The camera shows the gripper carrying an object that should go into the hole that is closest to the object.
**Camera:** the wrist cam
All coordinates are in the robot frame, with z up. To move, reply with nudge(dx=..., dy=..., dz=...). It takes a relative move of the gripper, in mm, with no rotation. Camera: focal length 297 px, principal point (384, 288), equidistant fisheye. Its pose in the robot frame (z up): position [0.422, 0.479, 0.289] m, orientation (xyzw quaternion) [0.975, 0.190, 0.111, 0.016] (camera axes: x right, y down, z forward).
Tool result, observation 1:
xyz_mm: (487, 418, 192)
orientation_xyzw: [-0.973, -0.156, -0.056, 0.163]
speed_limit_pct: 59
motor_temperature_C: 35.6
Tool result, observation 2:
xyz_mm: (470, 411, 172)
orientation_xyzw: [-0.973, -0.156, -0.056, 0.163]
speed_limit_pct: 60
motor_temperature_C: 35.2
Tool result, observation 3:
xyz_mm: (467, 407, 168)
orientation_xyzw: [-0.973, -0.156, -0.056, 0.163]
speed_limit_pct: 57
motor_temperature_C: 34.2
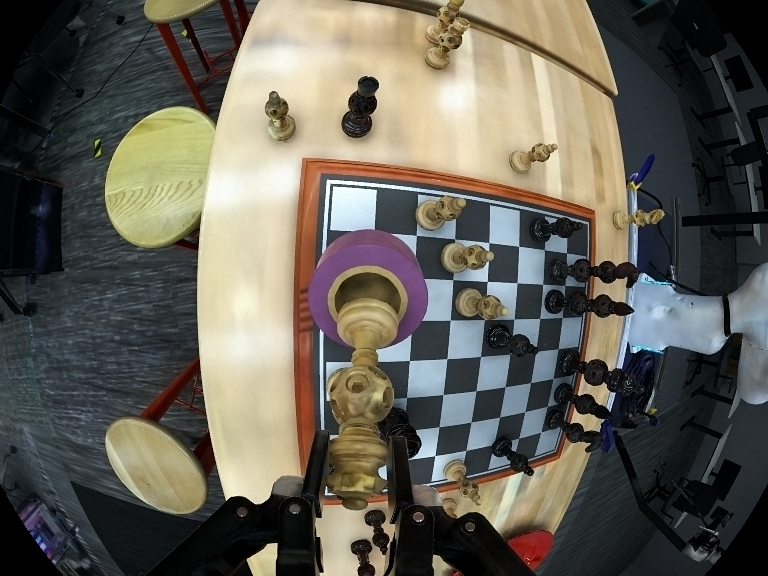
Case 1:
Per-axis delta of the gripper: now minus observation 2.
(-3, -4, -4)

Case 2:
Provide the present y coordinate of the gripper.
407

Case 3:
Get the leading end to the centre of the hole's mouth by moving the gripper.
nudge(dx=-3, dy=9, dz=-7)

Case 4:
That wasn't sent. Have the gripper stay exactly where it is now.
nudge(dx=0, dy=0, dz=0)
